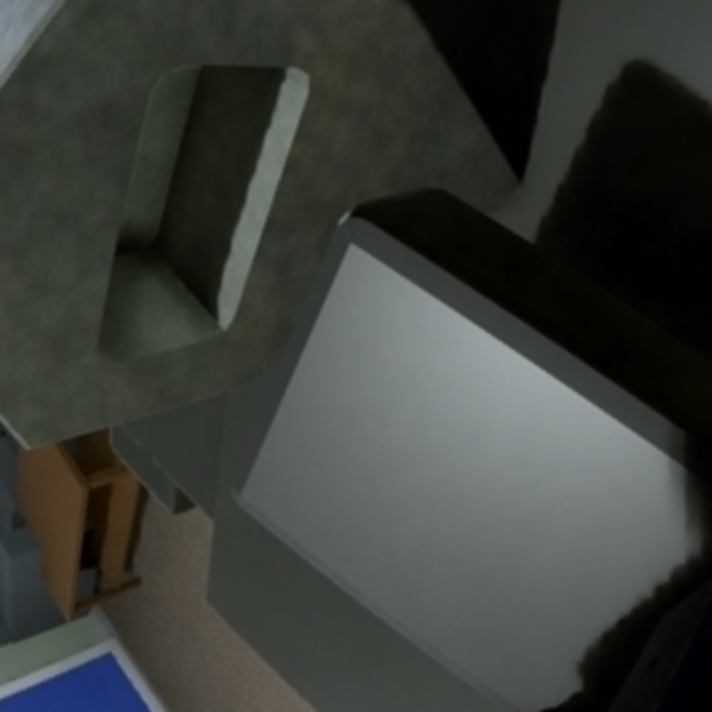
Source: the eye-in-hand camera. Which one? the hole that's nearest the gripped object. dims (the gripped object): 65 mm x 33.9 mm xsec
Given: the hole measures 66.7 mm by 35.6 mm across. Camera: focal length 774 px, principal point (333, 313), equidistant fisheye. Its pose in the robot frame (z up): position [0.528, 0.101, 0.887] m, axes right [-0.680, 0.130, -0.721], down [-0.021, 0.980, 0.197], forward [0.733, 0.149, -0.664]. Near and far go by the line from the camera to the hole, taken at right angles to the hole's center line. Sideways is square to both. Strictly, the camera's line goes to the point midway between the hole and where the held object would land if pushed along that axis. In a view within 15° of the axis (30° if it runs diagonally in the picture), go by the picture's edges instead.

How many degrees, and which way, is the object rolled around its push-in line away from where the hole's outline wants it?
5° clockwise.

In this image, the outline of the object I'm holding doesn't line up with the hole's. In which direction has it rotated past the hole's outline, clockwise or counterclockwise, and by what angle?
Clockwise, 5°.

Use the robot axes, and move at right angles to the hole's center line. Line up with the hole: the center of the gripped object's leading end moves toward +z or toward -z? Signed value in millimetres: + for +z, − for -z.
+7.9

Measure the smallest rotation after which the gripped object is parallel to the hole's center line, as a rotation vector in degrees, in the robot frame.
[8, 11, 0]

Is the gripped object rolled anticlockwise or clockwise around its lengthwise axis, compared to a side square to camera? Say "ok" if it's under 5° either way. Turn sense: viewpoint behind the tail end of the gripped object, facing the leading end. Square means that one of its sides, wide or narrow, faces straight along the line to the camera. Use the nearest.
Anticlockwise

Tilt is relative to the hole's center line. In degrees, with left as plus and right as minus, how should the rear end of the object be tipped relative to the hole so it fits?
+9°

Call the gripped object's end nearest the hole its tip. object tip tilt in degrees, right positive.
-9

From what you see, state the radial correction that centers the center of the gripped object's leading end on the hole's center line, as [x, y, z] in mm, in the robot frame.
[-3.4, -4.5, 7.9]

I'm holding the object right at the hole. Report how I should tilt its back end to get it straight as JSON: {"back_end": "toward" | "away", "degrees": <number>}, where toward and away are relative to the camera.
{"back_end": "toward", "degrees": 10}

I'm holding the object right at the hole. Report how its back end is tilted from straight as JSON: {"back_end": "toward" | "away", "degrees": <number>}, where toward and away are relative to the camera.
{"back_end": "away", "degrees": 10}

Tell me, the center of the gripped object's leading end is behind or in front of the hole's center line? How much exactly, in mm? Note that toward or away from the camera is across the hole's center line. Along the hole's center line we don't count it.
Behind, 9.6 mm

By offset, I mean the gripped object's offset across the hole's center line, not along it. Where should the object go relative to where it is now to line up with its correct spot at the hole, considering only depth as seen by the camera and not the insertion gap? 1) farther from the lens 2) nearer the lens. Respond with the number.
2

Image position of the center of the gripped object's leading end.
(320, 338)

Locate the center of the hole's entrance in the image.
(197, 223)

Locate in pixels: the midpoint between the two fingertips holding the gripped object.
(684, 579)

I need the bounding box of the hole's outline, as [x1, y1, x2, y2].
[93, 64, 317, 368]

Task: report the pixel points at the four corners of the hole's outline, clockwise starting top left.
(156, 64), (317, 68), (228, 334), (93, 368)

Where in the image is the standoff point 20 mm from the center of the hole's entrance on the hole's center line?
(255, 282)

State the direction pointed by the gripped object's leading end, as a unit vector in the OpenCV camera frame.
[-0.77, -0.54, 0.33]

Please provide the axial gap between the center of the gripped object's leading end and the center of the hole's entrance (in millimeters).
32.2 mm

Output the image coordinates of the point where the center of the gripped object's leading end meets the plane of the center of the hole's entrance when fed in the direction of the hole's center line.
(223, 240)

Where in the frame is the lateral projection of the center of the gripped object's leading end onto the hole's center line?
(295, 323)

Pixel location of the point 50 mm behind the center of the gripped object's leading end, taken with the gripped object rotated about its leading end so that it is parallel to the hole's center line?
(515, 534)
